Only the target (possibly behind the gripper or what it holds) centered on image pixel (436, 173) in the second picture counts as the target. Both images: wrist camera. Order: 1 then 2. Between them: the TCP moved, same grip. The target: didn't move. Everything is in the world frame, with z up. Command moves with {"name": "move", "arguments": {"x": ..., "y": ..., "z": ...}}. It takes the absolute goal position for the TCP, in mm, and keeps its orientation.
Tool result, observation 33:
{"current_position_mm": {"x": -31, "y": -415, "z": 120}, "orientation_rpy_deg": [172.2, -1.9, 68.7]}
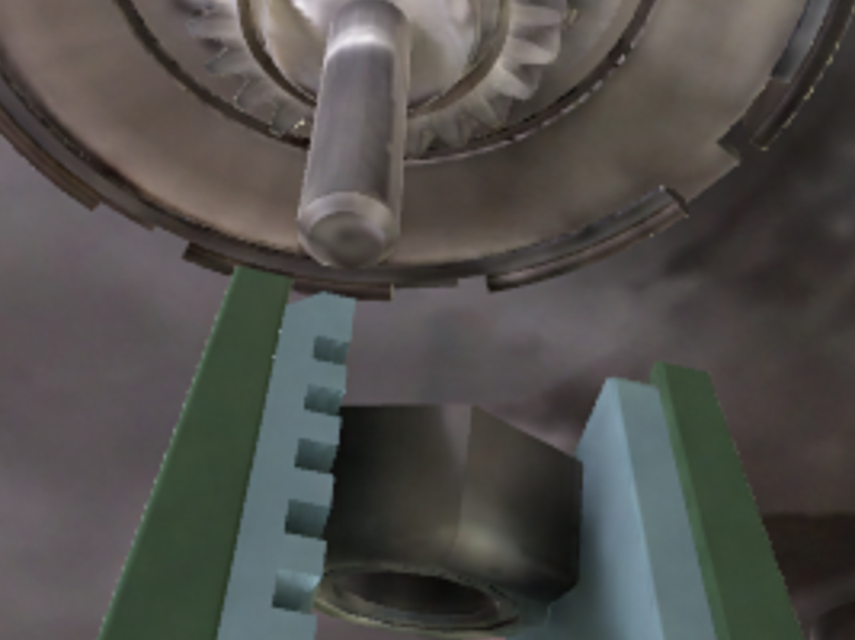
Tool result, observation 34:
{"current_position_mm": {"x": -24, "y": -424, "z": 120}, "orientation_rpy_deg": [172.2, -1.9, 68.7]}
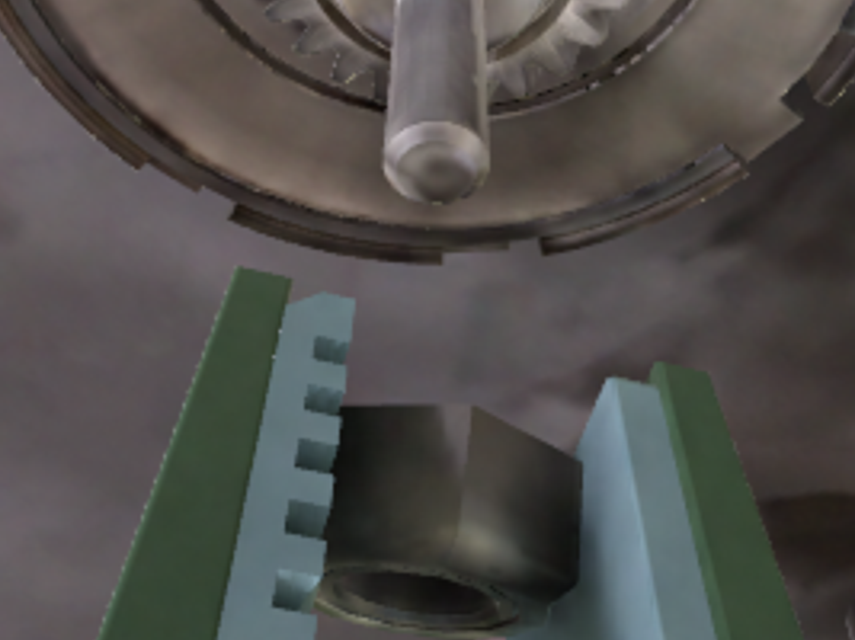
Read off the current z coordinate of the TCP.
120

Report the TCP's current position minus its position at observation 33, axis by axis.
{"x": 7, "y": -9, "z": 0}

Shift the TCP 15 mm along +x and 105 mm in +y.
{"name": "move", "arguments": {"x": -9, "y": -319, "z": 120}}

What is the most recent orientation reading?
[172.2, -1.9, 68.7]
